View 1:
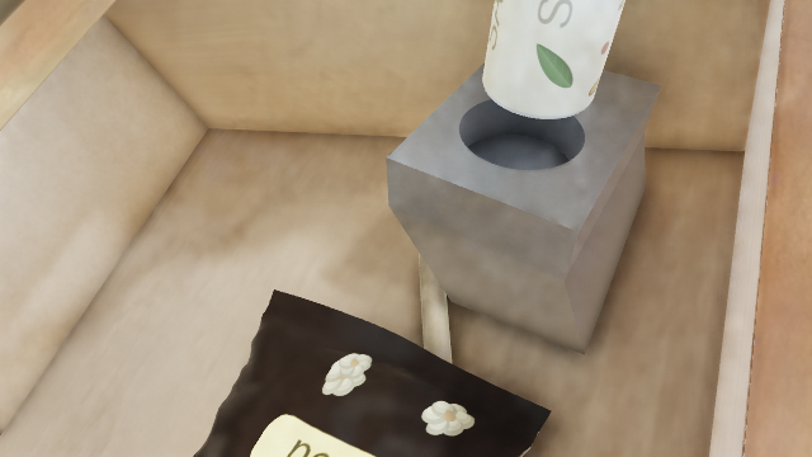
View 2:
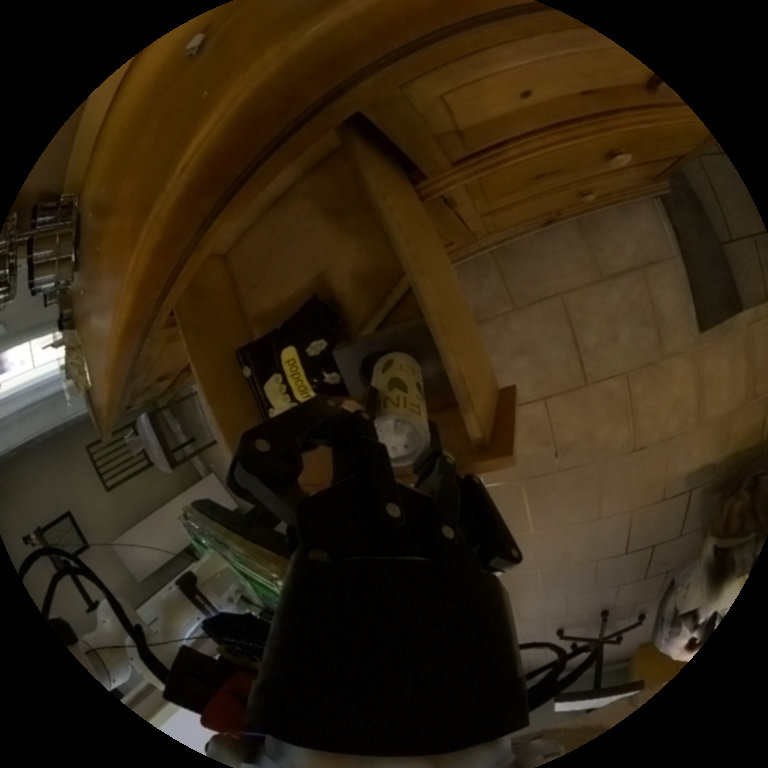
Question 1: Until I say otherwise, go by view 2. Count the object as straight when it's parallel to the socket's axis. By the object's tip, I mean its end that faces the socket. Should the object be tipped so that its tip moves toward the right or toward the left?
Its tip should move toward the right.
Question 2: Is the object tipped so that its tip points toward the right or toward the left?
Its tip points toward the left.
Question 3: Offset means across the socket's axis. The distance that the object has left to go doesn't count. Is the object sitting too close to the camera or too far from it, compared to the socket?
Too close
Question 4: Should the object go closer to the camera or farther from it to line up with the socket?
Farther
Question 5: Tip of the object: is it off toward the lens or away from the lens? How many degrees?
Toward the lens, 2°
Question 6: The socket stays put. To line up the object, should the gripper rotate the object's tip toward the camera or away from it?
Rotate the tip 2° away from the camera.
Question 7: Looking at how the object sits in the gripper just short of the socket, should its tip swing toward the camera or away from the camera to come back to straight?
Its tip should swing 2° away from the camera.
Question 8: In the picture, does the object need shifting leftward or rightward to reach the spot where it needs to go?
It needs shifting leftward.
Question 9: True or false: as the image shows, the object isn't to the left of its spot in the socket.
True
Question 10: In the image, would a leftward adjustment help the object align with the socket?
Yes
